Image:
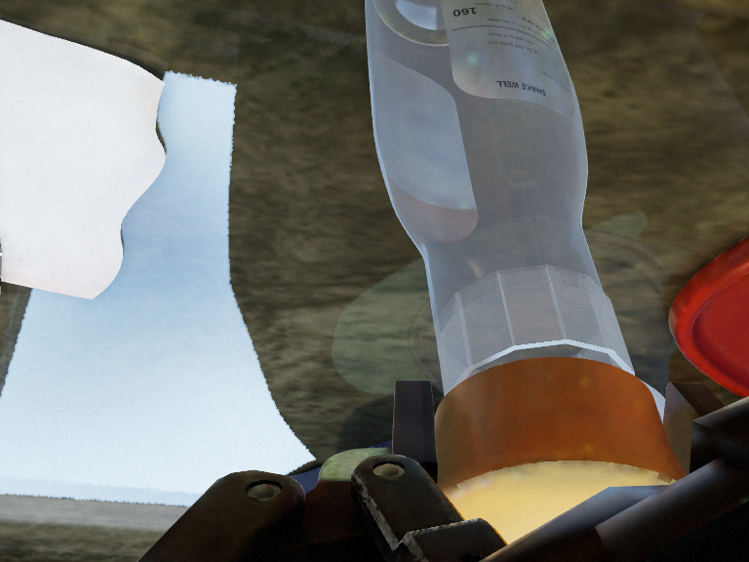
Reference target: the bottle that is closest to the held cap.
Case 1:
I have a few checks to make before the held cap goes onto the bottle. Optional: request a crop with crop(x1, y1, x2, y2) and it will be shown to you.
crop(359, 172, 749, 562)
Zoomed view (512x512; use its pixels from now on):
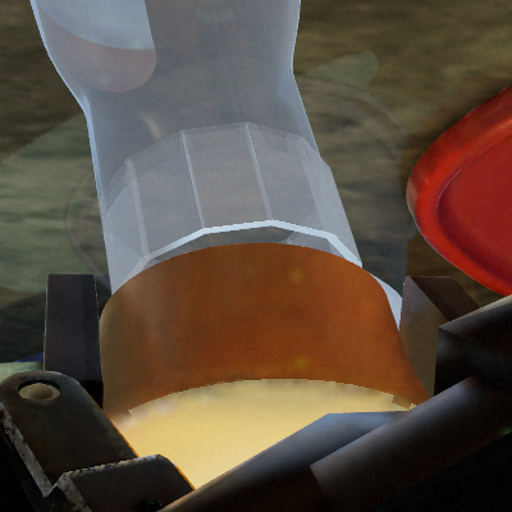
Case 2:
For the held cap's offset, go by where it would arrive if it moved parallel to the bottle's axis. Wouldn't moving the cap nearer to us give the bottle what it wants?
No
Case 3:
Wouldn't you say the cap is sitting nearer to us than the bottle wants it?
Yes
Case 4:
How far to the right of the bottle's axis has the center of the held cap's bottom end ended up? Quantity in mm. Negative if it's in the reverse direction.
-0.2
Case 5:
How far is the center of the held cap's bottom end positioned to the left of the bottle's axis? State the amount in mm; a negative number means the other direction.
0.2
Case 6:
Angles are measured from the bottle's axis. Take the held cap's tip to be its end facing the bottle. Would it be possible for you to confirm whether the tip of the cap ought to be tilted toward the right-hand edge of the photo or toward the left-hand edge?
It ought to be tilted toward the left-hand edge.
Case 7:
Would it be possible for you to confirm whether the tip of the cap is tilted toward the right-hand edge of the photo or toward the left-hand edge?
It is tilted toward the right-hand edge.
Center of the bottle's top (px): x=236, y=296
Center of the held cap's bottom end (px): x=242, y=325
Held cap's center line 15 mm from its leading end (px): x=253, y=412
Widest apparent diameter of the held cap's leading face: 290 px
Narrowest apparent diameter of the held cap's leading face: 150 px
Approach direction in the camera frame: [-0.05, -0.74, 0.67]
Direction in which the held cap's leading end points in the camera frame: [0.03, -0.76, 0.66]
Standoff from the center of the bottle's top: 6.3 mm
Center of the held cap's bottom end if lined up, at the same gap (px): x=244, y=330
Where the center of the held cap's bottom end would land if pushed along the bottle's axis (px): x=234, y=291
